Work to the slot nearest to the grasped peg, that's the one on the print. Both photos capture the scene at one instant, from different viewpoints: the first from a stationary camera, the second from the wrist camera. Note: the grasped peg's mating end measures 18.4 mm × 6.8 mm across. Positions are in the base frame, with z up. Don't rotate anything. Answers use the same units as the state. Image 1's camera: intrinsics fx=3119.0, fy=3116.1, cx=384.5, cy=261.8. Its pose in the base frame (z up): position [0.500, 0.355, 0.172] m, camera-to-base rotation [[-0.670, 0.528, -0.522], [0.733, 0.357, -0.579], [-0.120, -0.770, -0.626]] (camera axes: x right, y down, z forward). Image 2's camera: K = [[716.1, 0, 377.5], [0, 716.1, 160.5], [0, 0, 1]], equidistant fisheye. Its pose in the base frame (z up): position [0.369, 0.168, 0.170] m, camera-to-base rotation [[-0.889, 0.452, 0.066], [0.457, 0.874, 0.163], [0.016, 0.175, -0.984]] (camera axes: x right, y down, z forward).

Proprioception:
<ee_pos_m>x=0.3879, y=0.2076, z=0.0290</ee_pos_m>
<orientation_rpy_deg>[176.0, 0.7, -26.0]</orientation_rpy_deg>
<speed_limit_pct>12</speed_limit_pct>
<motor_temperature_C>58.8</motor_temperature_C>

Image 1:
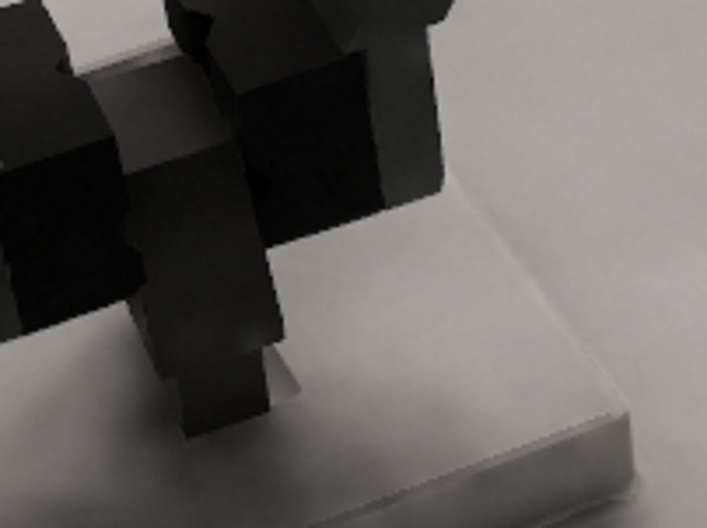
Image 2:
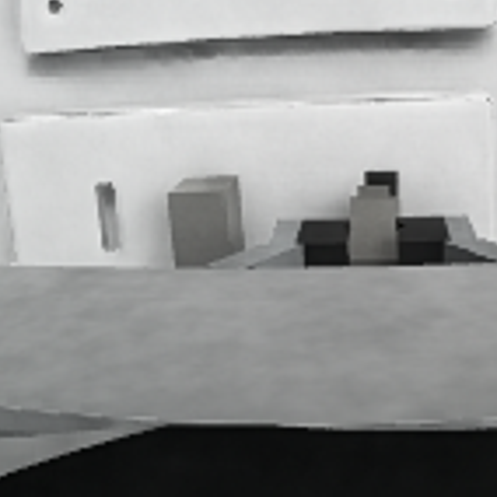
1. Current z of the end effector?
0.0290 m
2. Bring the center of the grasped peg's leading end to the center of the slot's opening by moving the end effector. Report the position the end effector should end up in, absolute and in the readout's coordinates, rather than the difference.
x=0.3852, y=0.2070, z=0.0271
